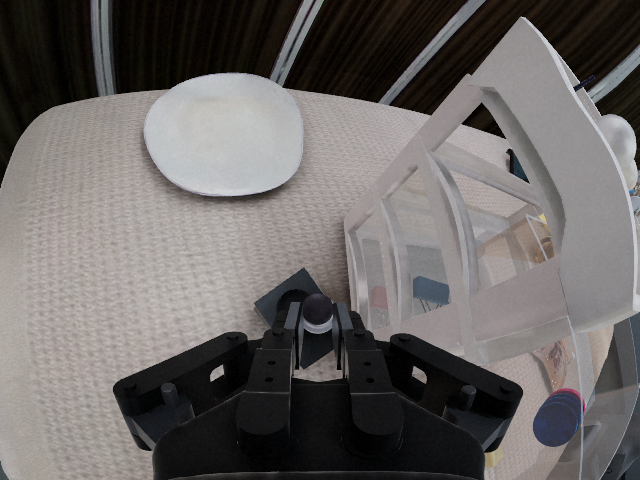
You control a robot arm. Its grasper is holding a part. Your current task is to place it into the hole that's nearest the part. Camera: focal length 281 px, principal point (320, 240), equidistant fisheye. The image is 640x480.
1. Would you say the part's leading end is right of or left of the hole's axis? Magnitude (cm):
Right, 1.37 cm
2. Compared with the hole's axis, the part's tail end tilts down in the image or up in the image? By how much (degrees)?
Up, 20.0°
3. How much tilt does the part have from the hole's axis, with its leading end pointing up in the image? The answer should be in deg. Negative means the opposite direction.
-20.0
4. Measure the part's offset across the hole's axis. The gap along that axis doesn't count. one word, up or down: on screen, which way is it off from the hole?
down
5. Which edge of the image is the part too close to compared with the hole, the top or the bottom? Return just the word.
bottom
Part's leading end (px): (317, 315)
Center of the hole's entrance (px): (296, 309)
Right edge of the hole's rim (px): (316, 309)
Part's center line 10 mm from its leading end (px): (318, 311)
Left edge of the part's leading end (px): (298, 314)
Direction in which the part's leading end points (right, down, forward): [-0.02, 0.45, 0.89]
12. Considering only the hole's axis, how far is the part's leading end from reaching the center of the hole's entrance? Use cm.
Hard to tell from nearly end-on: roughly 0.50 to 2.40 cm. A side view would settle it.
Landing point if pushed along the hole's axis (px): (317, 312)
